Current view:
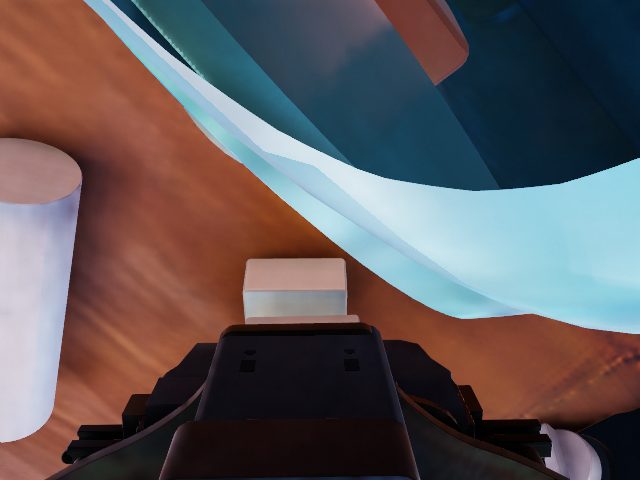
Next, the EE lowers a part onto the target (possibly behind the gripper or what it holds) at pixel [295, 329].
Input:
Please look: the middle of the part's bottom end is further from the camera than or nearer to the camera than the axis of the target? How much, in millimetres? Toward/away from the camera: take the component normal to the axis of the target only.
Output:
2.5 mm further

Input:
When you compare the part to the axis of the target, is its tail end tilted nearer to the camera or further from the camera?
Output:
Nearer

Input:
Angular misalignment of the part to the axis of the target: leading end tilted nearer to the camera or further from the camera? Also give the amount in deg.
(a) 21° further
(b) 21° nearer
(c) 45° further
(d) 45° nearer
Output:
a
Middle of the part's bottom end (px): (303, 364)
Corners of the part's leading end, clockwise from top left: (245, 316), (358, 313), (359, 410), (250, 413)
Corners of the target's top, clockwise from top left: (241, 290), (348, 289), (345, 366), (248, 366)
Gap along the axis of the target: 11.4 mm
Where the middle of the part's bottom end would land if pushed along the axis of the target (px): (304, 336)
